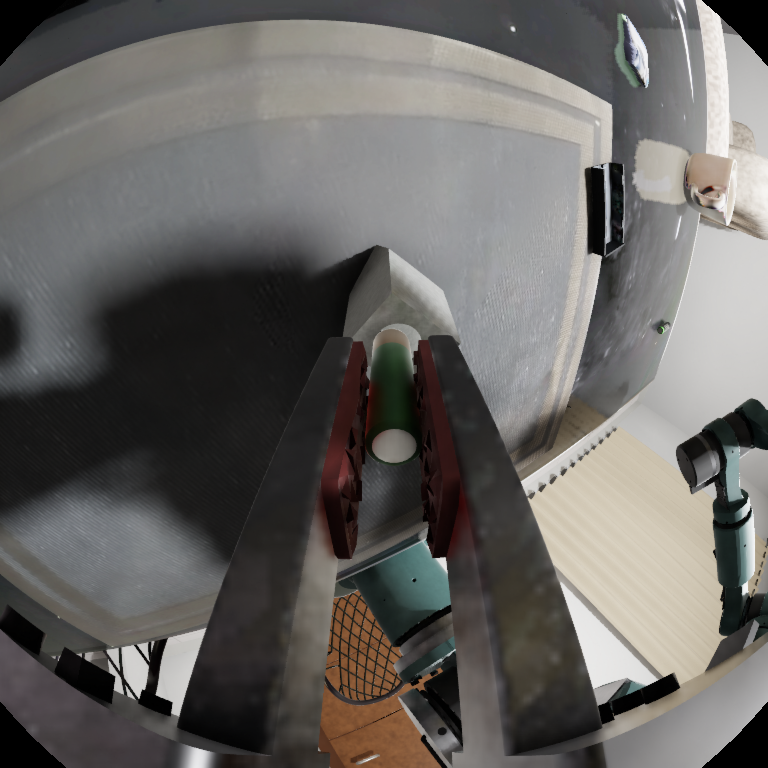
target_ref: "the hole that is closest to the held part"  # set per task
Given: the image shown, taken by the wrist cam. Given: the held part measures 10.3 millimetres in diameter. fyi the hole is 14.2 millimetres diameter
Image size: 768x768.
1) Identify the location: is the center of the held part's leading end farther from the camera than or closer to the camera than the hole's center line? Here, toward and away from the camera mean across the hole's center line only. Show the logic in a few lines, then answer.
Leading end at (391, 343), hole at (398, 343)
Gap along the axis ≈ 5.2 mm
Pushed straight in, it lands at (390, 333)
Its miss has a component of 10.6 px closer to the camera
Scale that way ≈ 2.79 px/mm
Offset = 10.6 / 2.79 = 3.8 mm
Answer: closer
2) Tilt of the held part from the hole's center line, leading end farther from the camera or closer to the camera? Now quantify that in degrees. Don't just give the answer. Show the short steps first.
Leading end at (391, 343)
30 mm back along its center line: (393, 401)
If it were straight, that would be at (394, 421)
The difference has a component of 18.6 px closer to the camera
At about 3.3 px/mm, that's 18.6 / 3.3 = 5.6 mm
Its rear end leans asin(5.6 / 30) = 11° that way, so its leading end points farther from the camera
Answer: farther, 11°
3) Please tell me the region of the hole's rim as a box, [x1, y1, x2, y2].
[374, 323, 421, 362]
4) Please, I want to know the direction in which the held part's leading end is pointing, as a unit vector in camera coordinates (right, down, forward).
[0.01, -0.50, 0.86]
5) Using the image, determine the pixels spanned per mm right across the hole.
3.3
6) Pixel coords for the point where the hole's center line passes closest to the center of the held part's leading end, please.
(398, 353)
